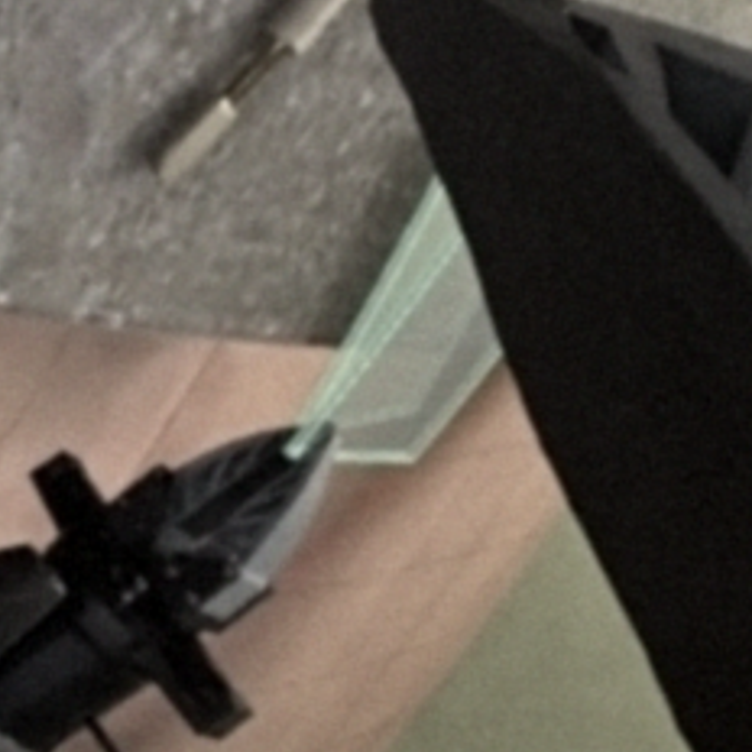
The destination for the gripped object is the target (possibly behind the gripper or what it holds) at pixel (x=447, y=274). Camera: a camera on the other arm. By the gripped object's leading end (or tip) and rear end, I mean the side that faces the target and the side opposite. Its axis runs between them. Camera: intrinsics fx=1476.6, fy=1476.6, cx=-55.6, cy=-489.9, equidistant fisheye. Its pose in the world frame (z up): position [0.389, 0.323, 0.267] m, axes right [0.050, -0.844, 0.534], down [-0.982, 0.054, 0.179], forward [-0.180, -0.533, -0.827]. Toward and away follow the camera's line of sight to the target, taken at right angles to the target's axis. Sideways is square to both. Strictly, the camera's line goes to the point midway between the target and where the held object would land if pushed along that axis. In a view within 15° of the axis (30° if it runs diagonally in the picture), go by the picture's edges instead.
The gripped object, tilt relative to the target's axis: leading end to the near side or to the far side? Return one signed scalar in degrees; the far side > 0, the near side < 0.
5
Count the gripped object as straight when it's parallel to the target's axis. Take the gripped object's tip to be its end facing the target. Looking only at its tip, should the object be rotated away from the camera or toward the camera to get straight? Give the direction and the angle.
Toward the camera, 5°
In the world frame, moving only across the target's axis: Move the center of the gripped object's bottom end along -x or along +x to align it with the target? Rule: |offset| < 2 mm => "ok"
+x
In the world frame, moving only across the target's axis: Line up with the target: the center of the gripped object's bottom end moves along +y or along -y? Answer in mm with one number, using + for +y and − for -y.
-11.0
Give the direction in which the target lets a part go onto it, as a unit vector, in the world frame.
[0.00, 0.00, -1.00]
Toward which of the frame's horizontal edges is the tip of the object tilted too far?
Toward the top edge
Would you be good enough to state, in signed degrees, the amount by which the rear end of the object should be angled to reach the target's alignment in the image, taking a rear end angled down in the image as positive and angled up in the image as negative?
-9°
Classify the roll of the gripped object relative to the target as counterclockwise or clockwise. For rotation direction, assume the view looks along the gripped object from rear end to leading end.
Clockwise
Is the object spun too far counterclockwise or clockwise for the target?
Clockwise
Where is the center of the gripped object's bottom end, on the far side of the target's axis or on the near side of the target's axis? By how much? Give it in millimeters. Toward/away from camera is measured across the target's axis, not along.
Hard to tell from this view: probably between 10.0 mm to the near side and 4.0 mm to the far side. I'd look again from closer, or from another side.
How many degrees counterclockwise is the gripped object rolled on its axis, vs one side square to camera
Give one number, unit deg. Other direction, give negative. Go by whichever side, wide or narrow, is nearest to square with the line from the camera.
19
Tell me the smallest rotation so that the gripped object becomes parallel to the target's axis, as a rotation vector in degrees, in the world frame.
[9, 4, 0]
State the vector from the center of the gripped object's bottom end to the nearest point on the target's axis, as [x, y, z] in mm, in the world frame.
[4.1, -11.0, 0.0]
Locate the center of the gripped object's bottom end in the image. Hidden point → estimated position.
[460, 313]
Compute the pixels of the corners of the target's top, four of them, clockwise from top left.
[484, 100], [579, 113], [412, 418], [298, 436]
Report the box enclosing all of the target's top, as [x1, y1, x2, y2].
[298, 100, 579, 436]
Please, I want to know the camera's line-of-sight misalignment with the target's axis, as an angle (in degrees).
65 deg
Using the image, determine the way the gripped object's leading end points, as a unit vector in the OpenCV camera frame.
[-0.39, -0.25, 0.89]
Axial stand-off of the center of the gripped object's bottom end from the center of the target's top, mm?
17.6 mm
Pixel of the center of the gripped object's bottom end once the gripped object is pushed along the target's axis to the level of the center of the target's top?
[427, 292]
